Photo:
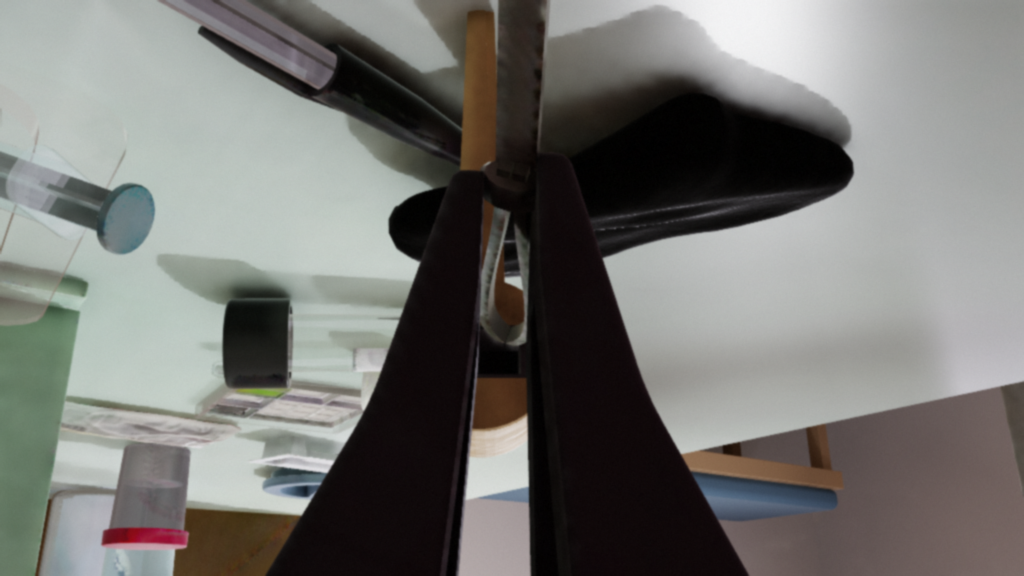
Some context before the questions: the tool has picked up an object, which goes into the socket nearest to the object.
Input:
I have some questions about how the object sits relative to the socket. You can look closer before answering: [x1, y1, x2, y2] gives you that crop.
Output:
[400, 210, 640, 450]
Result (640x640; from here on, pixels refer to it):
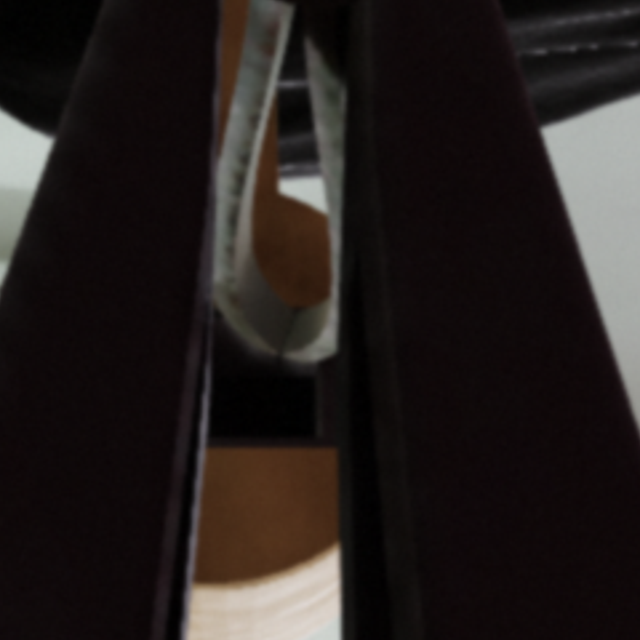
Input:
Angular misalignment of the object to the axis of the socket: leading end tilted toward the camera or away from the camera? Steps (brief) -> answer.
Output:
Leading end at [287, 333]
30 mm back along its center line: [300, 54]
If it were straight, that would be at [297, 128]
The difference has a component of 75.7 px away from the camera
At about 20.0 px/mm, that's 75.7 / 20.0 = 3.8 mm
Its tail end leans asin(3.8 / 30) = 7° that way, so its leading end points toward the camera
Final answer: Toward
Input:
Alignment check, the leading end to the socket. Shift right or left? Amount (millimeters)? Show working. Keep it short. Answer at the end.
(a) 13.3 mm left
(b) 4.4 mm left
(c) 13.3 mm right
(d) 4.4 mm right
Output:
Leading end at [287, 333], socket at [212, 377]
Gap along the axis ≈ 7.5 mm
Pushed straight in, it lands at [286, 372]
Its miss has a component of 73.5 px right
Scale that way ≈ 16.62 px/mm
Offset = 73.5 / 16.62 = 4.4 mm
Final answer: b
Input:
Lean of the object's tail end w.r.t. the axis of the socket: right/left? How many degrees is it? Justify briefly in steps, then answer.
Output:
Leading end at [287, 333]
30 mm back along its center line: [300, 54]
If it were straight, that would be at [297, 128]
The difference has a component of 3.3 px right
At about 21.85 px/mm, that's 3.3 / 21.85 = 0.2 mm
Its tail end leans asin(0.2 / 30) = 0° that way
Final answer: 0 degrees
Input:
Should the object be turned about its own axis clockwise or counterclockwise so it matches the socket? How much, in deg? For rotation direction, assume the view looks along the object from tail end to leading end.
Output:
Counterclockwise, 19 degrees
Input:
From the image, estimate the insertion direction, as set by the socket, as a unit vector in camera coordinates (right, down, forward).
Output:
[-0.02, 0.36, 0.93]
